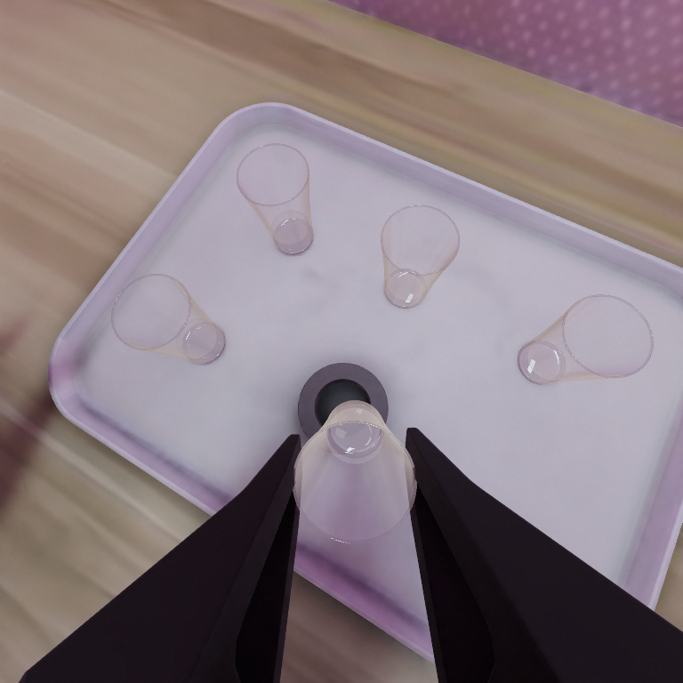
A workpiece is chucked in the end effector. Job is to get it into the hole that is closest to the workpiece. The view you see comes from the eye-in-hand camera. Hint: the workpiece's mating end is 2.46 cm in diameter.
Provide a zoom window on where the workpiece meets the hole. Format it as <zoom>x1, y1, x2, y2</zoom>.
<zoom>280, 330, 440, 490</zoom>
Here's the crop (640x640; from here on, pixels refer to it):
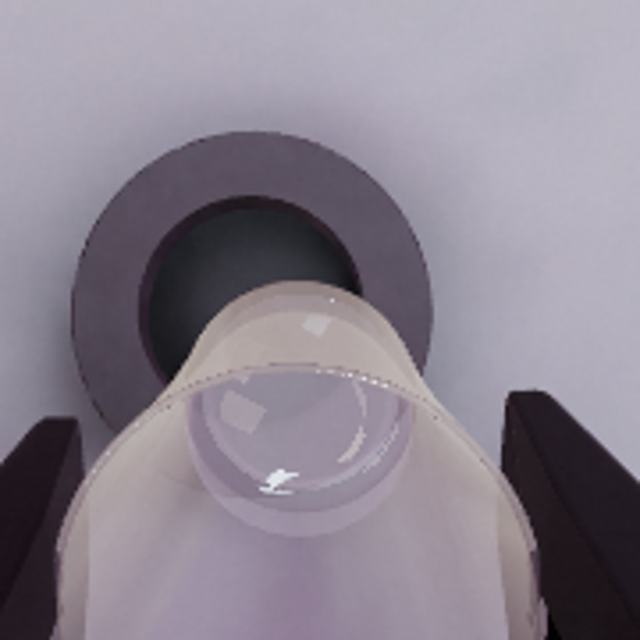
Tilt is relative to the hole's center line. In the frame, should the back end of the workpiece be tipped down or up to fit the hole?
up
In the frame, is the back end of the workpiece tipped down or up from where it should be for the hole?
down
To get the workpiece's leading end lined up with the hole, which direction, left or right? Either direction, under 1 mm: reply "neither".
left
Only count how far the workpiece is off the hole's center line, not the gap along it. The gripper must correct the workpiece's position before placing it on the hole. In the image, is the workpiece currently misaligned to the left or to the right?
To the right
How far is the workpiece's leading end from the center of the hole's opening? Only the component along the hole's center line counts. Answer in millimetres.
Unclear when looking along the axis: roughly 3 to 20 mm. A look from the side would help.
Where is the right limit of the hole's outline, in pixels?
[364, 308]
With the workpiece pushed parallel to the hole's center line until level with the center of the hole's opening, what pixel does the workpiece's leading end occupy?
[301, 394]
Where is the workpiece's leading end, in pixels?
[299, 392]
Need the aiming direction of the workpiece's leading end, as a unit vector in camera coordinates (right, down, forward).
[0.05, -0.03, 1.00]
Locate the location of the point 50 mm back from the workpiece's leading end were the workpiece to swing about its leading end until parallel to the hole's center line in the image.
[290, 374]
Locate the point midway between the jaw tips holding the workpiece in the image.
[290, 467]
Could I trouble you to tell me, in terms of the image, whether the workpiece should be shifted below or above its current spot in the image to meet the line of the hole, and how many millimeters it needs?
Above, 9.3 mm
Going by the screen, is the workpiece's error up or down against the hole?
The error is down on the screen.
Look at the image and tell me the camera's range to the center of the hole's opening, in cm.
16.5 cm
